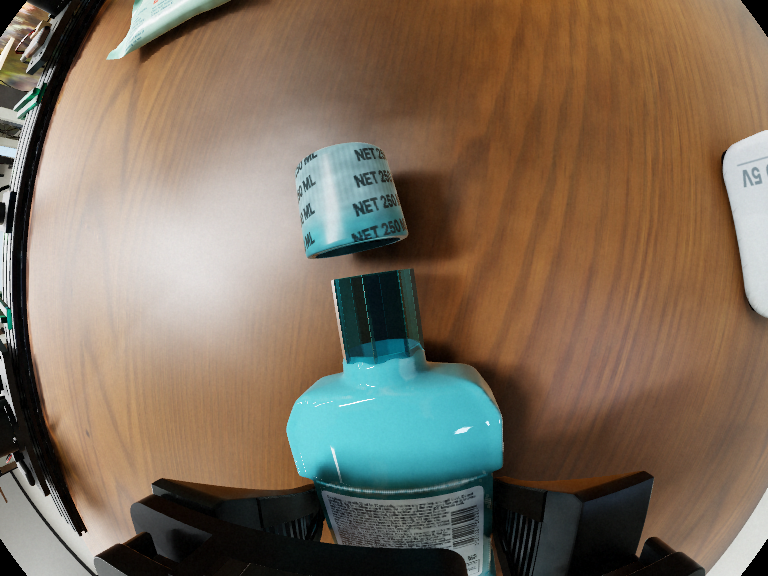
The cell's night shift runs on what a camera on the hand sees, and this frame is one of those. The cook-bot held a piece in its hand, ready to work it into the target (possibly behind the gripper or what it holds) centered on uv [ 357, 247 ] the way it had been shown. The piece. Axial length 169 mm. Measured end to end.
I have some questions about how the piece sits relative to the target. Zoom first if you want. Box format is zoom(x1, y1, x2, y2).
zoom(160, 130, 570, 540)
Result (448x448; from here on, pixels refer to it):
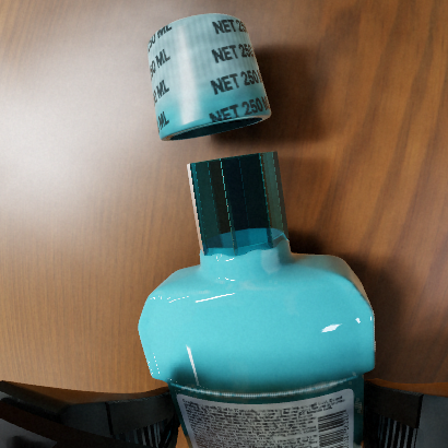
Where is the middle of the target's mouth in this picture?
x=216, y=128
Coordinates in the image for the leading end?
x=230, y=157
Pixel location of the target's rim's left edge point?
x=169, y=139
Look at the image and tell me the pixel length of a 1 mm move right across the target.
3.5
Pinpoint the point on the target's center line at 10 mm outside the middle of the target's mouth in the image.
x=223, y=162
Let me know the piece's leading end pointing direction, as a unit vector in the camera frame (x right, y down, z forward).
[-0.15, -0.99, -0.03]
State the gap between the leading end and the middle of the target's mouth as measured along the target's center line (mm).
9.0 mm
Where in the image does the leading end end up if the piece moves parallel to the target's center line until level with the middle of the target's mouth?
x=224, y=127
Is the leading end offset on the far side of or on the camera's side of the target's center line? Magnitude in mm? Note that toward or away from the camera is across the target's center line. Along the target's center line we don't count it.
Can't tell exactly from this view: somewhere between 4.0 mm to the camera's side and 10.0 mm to the far side. A closer look or another angle would help.
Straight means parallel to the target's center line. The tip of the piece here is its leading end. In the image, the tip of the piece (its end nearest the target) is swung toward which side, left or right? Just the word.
right
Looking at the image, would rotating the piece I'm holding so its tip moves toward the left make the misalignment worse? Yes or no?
No
